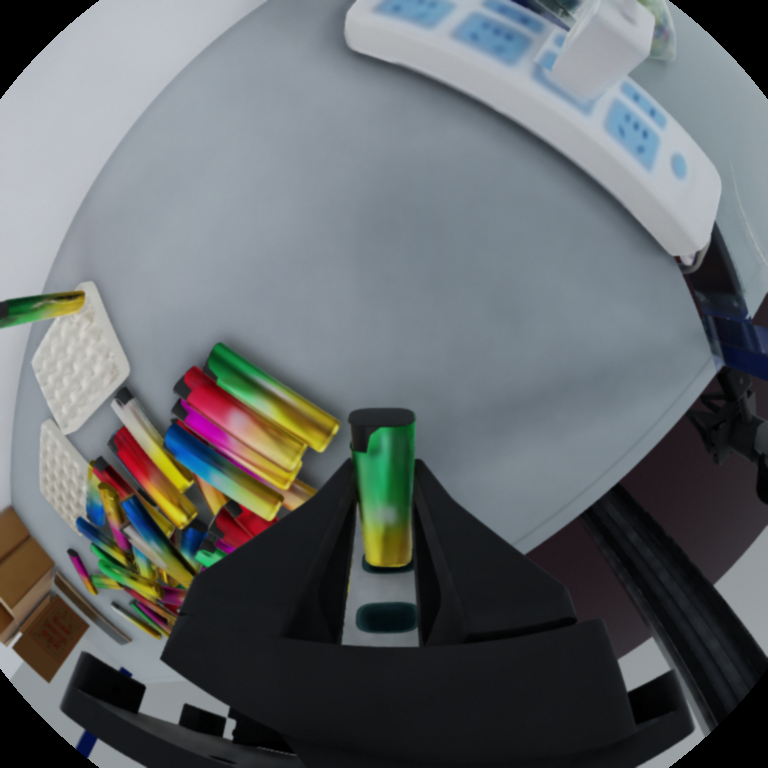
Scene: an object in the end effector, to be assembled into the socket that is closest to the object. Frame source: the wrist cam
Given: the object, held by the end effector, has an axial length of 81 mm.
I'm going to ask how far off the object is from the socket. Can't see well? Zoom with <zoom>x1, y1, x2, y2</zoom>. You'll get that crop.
<zoom>290, 420, 460, 590</zoom>
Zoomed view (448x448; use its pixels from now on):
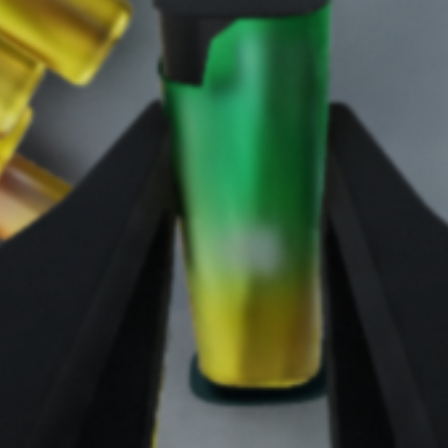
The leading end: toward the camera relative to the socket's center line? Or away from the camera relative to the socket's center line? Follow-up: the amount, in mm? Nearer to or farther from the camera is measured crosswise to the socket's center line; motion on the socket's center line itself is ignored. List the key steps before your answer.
Leading end at [259, 366], socket at [264, 369]
Gap along the axis ≈ 8.2 mm
Pushed straight in, it lands at [265, 388]
Its miss has a component of 18.4 px toward the camera
Scale that way ≈ 4.41 px/mm
Offset = 18.4 / 4.41 = 4.2 mm
Answer: toward, 4.2 mm
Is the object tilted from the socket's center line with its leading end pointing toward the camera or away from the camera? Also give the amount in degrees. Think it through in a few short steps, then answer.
Leading end at [259, 366]
50 mm back along its center line: [249, 175]
If it were straight, that would be at [216, 174]
The difference has a component of 6.9 px toward the camera
At about 5.08 px/mm, that's 6.9 / 5.08 = 1.4 mm
Its tail end leans asin(1.4 / 50) = 2° that way, so its leading end points away from the camera
Answer: away, 2°
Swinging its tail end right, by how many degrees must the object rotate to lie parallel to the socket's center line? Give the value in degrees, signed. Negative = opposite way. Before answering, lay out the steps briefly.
Leading end at [259, 366]
50 mm back along its center line: [249, 175]
If it were straight, that would be at [216, 174]
The difference has a component of 31.9 px right
At about 7.33 px/mm, that's 31.9 / 7.33 = 4.4 mm
Its tail end leans asin(4.4 / 50) = 5° that way, so its leading end points left
Answer: -5
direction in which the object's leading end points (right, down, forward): [0.04, 0.88, 0.47]
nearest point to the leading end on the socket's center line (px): [259, 347]
